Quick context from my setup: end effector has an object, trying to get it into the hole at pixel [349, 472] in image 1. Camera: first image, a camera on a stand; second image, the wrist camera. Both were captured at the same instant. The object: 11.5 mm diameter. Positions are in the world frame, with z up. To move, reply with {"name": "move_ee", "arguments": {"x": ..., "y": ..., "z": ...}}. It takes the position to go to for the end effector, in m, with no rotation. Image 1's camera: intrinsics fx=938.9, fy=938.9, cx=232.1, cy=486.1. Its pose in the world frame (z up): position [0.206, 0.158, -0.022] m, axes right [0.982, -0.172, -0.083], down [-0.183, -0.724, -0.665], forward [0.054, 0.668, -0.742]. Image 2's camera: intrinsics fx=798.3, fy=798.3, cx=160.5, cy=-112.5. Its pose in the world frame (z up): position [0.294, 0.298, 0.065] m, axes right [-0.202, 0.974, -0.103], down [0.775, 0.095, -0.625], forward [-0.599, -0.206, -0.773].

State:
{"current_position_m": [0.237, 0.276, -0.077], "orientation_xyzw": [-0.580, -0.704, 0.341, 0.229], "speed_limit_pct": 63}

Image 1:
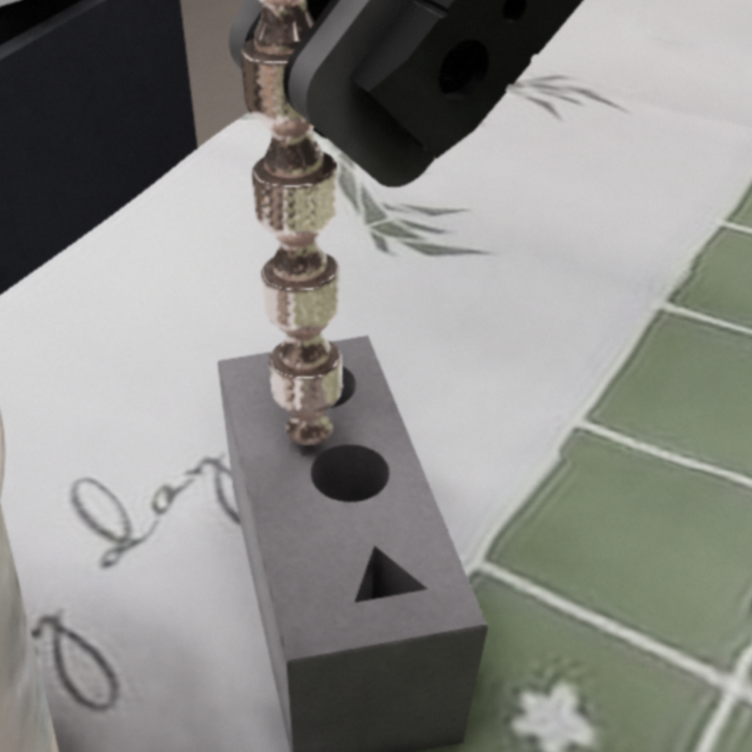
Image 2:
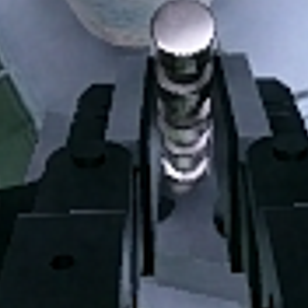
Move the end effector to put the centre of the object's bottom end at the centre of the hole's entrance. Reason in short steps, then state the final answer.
Now at [0.237, 0.276, -0.077]
Move by [0.005, -0.008, -0.003]
x: 0.237 + 0.005 = 0.242
y: 0.276 - 0.008 = 0.268
z: -0.077 - 0.003 = -0.080
Answer: {"name": "move_ee", "arguments": {"x": 0.242, "y": 0.268, "z": -0.080}}
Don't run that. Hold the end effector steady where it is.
{"name": "move_ee", "arguments": {"x": 0.237, "y": 0.276, "z": -0.077}}
